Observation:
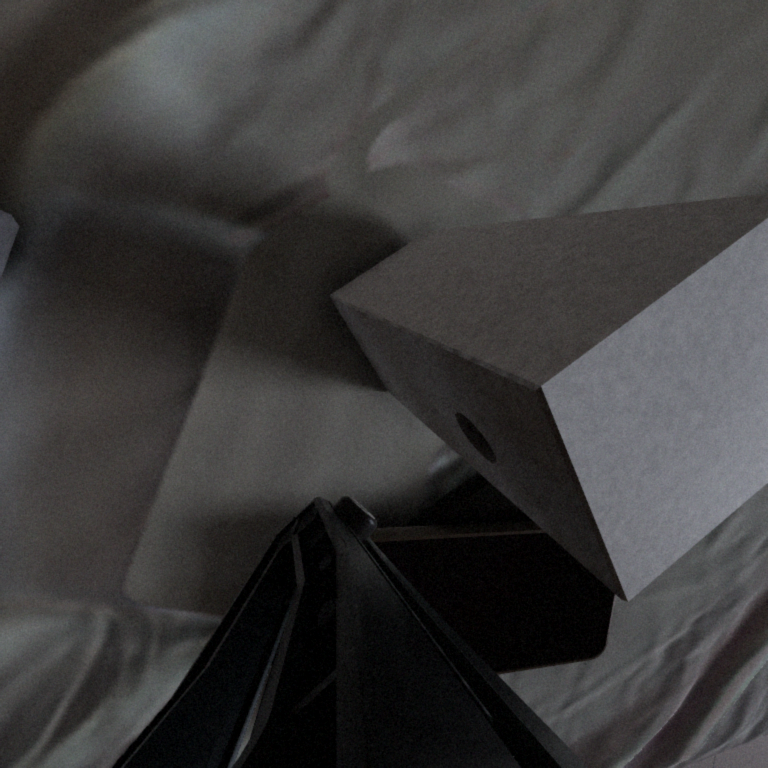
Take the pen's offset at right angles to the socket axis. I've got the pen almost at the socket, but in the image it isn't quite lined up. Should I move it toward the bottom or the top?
bottom
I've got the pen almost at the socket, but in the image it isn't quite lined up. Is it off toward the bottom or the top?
top
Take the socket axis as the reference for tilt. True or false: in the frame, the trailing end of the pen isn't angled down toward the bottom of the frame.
False
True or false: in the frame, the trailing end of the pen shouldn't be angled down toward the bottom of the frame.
True
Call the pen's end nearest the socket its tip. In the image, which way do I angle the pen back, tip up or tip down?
Tip down
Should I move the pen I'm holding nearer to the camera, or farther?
I should move it farther.
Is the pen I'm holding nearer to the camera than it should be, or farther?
It's nearer than it should be.
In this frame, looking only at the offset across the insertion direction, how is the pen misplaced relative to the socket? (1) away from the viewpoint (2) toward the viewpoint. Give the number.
2
